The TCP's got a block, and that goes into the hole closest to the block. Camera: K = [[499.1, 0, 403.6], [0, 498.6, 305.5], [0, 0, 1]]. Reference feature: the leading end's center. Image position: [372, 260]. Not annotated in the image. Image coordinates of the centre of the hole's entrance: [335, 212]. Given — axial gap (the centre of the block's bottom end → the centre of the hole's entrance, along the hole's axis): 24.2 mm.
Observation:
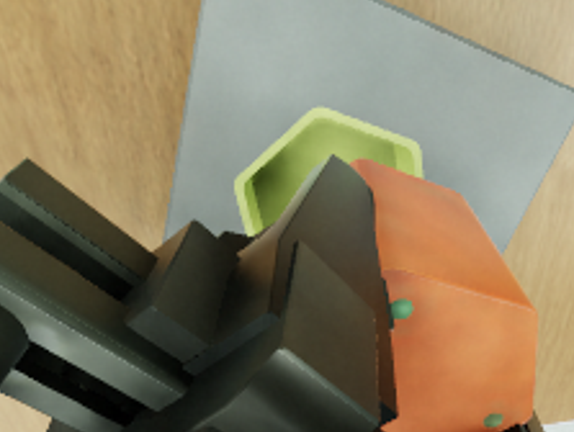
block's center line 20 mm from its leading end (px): [385, 318]
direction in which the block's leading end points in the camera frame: [-0.16, -0.57, 0.80]
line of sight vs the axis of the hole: 26°
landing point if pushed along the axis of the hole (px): [354, 210]

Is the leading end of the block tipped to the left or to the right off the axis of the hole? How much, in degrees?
right, 4°

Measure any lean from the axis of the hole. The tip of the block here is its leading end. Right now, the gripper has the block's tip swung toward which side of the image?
Right

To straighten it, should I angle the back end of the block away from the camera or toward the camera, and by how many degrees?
Away from the camera, 2 degrees

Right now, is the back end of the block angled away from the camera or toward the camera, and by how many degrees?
Toward the camera, 2 degrees
